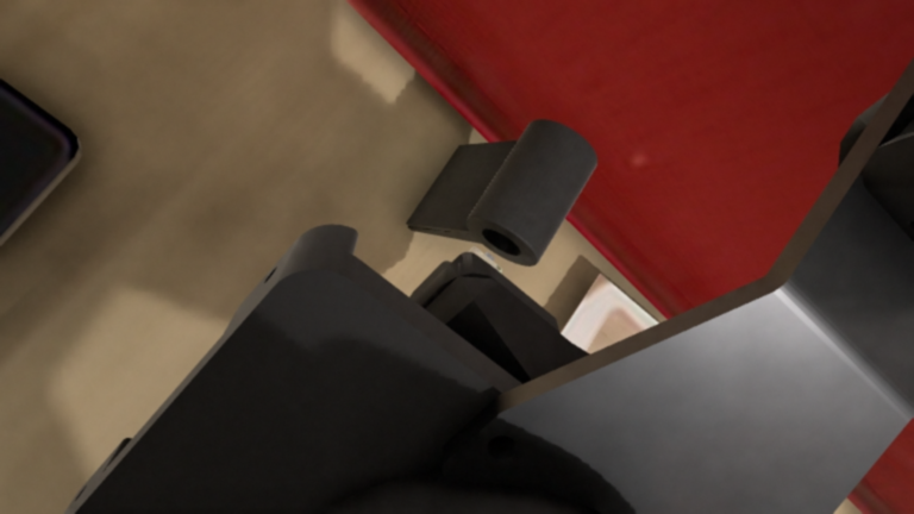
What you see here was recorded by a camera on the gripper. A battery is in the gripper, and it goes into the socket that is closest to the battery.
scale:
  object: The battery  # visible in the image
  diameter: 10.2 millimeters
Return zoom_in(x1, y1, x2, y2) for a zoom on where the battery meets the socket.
zoom_in(410, 190, 530, 310)
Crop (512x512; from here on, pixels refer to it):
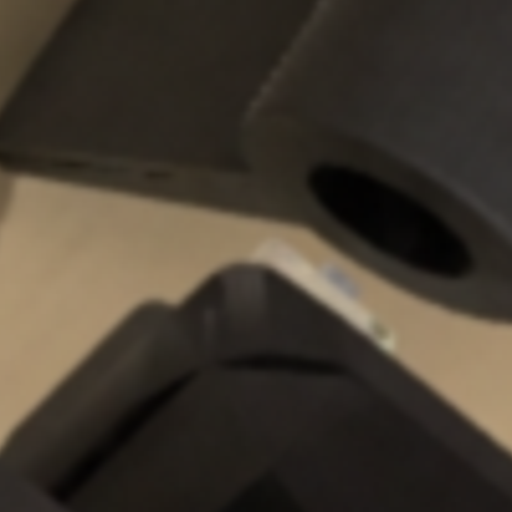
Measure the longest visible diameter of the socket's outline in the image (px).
196 px
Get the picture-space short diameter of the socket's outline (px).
62 px
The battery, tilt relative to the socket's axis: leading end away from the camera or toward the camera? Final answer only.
Toward
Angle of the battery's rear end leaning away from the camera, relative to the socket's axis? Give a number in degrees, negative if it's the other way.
17.8
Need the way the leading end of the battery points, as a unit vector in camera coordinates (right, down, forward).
[0.64, -0.77, -0.04]
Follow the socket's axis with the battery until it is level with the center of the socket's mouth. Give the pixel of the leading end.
(373,231)
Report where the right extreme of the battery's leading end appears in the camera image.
(409,327)
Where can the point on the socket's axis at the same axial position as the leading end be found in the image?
(361,266)
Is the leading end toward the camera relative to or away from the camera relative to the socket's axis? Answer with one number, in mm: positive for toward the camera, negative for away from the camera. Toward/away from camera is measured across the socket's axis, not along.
-3
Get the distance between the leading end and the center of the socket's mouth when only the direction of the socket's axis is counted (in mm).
3 mm
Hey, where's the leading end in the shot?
(345,275)
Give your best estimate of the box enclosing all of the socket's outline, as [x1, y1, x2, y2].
[307, 164, 474, 278]
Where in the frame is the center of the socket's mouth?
(390,222)
